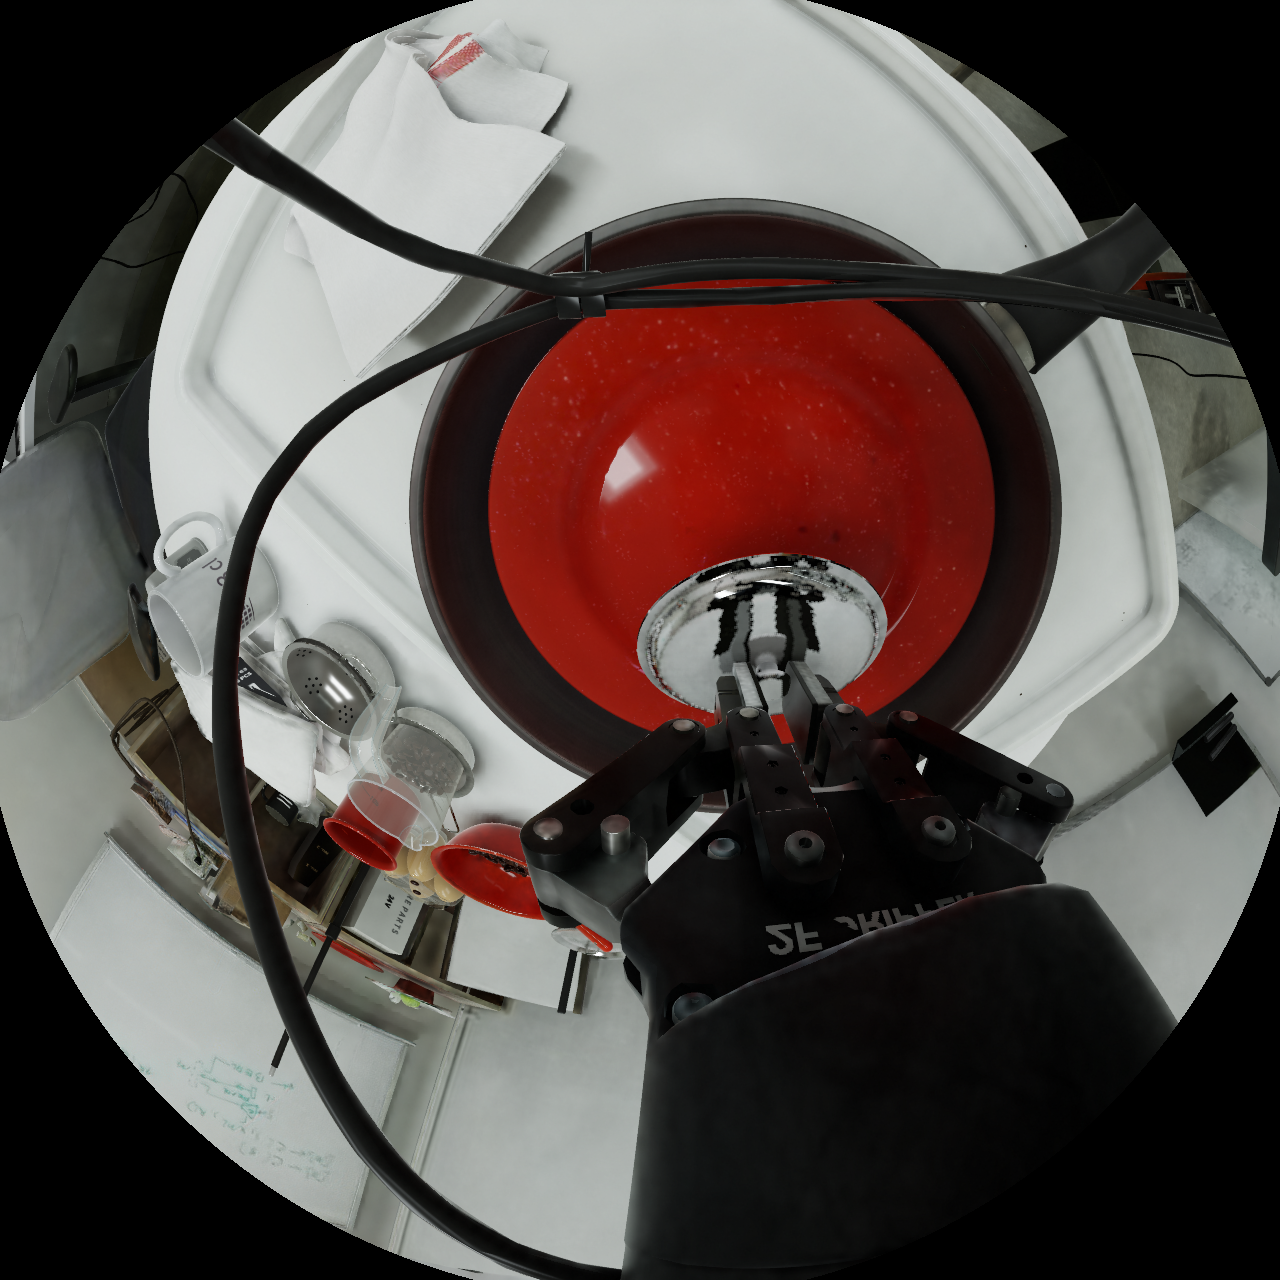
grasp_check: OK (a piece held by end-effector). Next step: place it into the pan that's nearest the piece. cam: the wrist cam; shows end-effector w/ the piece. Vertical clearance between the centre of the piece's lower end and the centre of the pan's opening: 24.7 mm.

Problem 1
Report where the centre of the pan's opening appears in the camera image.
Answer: (750, 593)
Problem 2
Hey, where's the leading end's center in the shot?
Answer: (764, 649)
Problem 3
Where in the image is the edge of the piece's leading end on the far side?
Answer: (771, 710)
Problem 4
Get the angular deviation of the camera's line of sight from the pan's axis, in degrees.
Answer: 28
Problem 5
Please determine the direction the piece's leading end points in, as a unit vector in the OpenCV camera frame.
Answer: [0.05, -0.78, 0.62]
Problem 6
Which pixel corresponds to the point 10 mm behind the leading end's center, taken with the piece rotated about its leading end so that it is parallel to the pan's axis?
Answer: (766, 665)
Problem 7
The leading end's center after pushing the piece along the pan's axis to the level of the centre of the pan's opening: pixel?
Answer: (759, 616)
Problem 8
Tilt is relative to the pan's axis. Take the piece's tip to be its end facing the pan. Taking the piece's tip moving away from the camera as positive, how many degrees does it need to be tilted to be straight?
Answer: 18°
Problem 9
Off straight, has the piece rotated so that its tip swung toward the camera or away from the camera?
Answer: Toward the camera
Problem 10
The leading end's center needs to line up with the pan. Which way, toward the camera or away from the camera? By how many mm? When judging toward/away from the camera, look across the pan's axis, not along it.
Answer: 11.6 mm toward
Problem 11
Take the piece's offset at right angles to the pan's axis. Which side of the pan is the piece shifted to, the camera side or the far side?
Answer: The far side, 11.6 mm.
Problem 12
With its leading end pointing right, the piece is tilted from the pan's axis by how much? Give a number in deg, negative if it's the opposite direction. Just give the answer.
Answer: 0
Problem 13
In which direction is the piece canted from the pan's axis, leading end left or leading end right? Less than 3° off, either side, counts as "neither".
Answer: neither
